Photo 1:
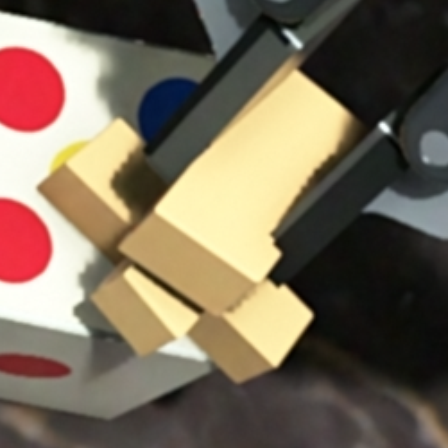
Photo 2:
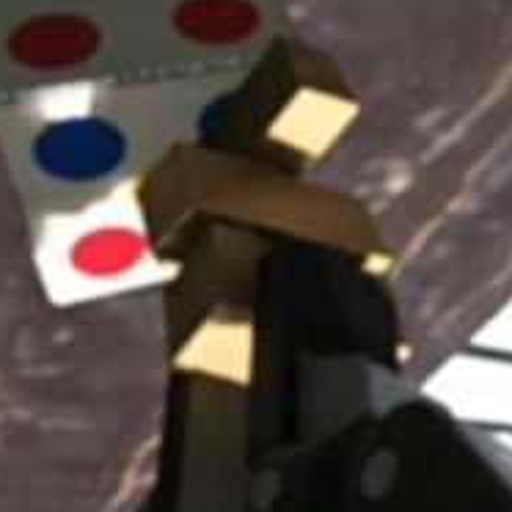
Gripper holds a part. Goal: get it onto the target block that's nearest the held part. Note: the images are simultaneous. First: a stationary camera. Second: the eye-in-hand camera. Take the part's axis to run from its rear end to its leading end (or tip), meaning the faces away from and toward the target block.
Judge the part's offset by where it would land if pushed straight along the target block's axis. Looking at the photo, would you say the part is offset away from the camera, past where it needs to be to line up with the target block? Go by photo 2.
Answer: Yes
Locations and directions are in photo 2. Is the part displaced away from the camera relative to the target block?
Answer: Yes
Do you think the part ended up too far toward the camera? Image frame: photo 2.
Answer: No
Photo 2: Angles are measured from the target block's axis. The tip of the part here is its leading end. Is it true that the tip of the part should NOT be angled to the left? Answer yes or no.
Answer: no
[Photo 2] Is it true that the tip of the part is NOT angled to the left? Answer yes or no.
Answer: yes
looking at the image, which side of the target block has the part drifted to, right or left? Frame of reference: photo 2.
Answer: left
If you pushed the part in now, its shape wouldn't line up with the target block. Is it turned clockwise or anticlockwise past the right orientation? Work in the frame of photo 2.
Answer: It's turned anticlockwise past it.
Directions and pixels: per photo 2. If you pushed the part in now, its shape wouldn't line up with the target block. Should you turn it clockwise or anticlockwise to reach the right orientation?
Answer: Turn it clockwise.
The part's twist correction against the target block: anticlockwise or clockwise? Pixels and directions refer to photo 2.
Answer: The twist correction is clockwise.
